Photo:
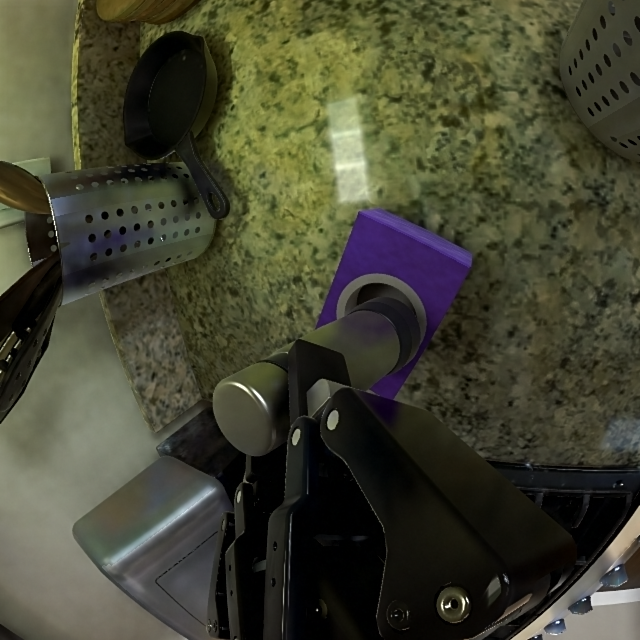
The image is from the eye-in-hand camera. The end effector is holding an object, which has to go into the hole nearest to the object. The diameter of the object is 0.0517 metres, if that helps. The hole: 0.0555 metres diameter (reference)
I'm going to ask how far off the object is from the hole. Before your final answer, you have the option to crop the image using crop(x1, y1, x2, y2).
crop(170, 240, 500, 570)
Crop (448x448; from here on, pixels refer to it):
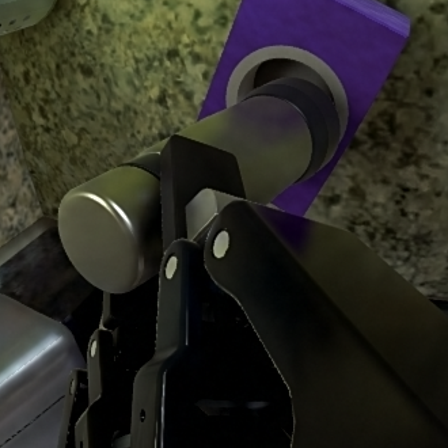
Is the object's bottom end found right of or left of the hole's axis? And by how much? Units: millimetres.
Right, 7.6 mm
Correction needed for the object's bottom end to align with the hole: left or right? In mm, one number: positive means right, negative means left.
-7.6
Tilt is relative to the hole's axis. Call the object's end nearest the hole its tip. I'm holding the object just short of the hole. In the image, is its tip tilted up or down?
Down
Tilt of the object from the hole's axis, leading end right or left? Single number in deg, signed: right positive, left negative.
5
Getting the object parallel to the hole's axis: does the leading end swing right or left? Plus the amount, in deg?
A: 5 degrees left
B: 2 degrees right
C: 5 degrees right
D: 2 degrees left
A
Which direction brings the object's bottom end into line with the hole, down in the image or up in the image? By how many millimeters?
Up, 5.6 mm
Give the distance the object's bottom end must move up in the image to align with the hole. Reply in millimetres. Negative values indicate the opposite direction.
5.6
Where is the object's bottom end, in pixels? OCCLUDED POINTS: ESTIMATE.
(293, 126)
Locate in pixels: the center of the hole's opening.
(284, 108)
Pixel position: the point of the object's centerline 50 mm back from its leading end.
(251, 152)
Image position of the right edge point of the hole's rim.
(335, 118)
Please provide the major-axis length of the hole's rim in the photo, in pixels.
104 px
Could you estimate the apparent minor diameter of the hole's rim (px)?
92 px
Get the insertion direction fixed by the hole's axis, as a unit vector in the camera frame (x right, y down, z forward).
[0.45, -0.35, 0.82]
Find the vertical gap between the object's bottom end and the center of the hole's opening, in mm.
7.8 mm
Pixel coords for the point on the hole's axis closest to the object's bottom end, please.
(280, 113)
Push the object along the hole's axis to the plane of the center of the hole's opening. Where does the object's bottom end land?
(297, 120)
